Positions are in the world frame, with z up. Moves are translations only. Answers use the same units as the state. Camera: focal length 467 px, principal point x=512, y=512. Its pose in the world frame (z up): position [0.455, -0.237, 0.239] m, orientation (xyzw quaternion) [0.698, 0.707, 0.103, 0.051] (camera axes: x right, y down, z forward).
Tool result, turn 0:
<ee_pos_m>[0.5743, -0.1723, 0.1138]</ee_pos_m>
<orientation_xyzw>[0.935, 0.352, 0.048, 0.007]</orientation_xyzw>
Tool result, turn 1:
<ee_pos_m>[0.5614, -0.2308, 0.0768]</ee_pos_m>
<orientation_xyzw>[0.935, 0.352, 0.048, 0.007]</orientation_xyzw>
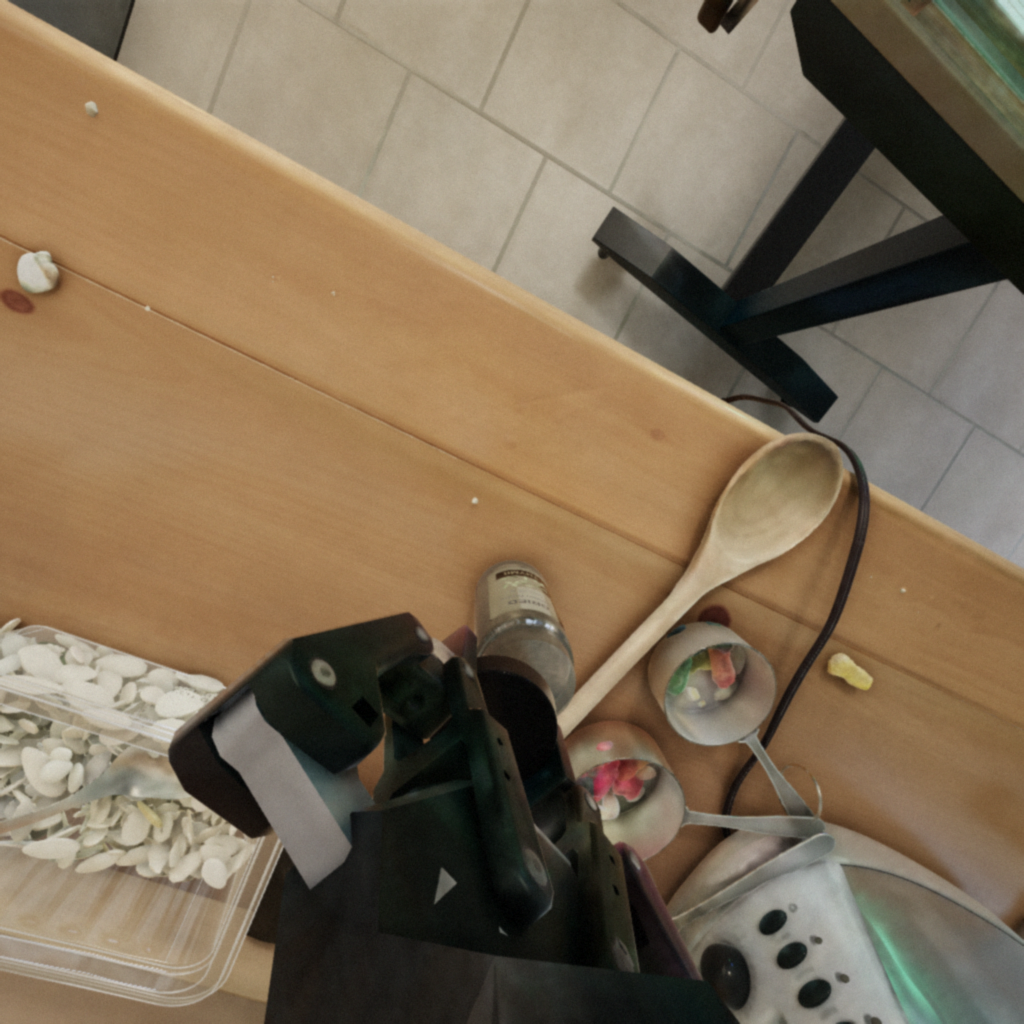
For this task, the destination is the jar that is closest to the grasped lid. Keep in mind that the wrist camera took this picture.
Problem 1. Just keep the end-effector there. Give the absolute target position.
[0.5614, -0.2308, 0.0768]
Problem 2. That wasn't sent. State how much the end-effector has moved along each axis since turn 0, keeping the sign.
[-0.0129, -0.0585, -0.0370]
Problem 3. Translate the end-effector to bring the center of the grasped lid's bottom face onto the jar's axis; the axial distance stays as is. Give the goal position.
[0.5546, -0.2185, 0.0768]
